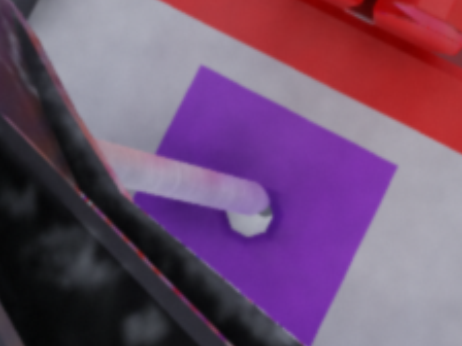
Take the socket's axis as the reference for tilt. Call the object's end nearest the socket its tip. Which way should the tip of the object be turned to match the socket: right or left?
Left

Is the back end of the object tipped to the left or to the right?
left

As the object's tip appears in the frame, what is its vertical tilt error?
Tip tilted down

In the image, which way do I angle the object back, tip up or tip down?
Tip up

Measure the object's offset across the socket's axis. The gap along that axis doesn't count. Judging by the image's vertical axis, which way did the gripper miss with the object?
Up

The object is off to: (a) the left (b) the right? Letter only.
b
